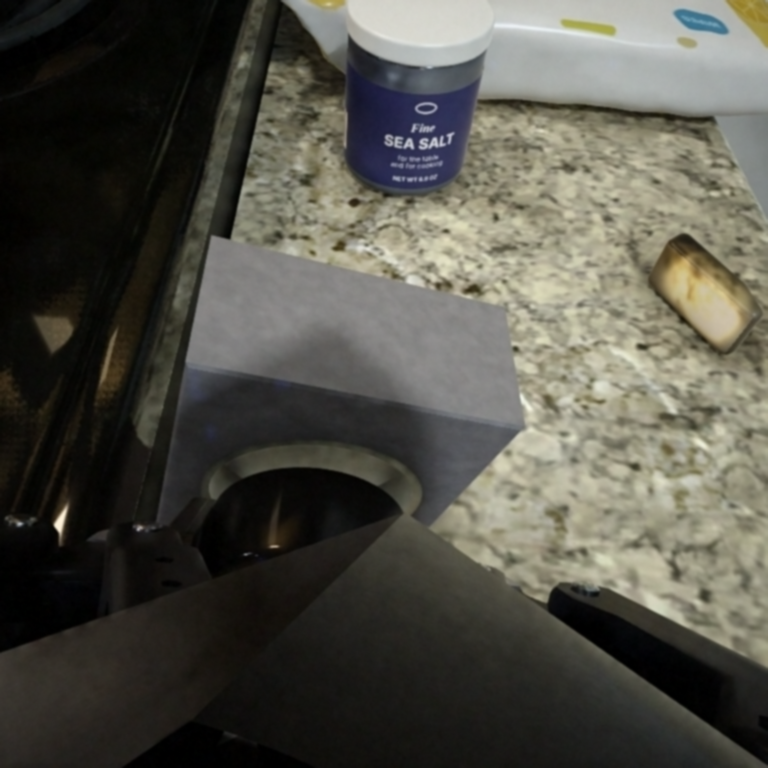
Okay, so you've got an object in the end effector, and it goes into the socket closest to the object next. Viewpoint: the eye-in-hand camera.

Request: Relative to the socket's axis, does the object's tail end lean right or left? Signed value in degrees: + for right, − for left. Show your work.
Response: Leading end at (310, 525)
10 mm back along its center line: (306, 563)
If it were straight, that would be at (308, 566)
The difference has a component of 2.0 px left
At about 4.43 px/mm, that's 2.0 / 4.43 = 0.5 mm
Its tail end leans asin(0.5 / 10) = 3° that way, so its leading end points right
Answer: -3

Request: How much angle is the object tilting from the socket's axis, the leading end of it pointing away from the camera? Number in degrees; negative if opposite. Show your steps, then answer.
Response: Leading end at (310, 525)
10 mm back along its center line: (306, 563)
If it were straight, that would be at (308, 566)
The difference has a component of 2.5 px closer to the camera
At about 1.67 px/mm, that's 2.5 / 1.67 = 1.5 mm
Its tail end leans asin(1.5 / 10) = 9° that way, so its leading end points farther from the camera
Answer: 9

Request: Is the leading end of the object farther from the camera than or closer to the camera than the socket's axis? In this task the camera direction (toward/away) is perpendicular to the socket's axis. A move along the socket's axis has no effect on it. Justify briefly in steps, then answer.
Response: Leading end at (310, 525), socket at (312, 496)
Gap along the axis ≈ 9.2 mm
Pushed straight in, it lands at (312, 490)
Its miss has a component of 5.7 px closer to the camera
Scale that way ≈ 1.88 px/mm
Offset = 5.7 / 1.88 = 3.0 mm
Answer: Closer
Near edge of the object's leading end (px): (314, 465)
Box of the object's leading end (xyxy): [212, 466, 406, 574]
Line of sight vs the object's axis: 57 deg
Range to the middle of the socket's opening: 16.9 cm
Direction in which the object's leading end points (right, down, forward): [0.01, -0.70, 0.71]
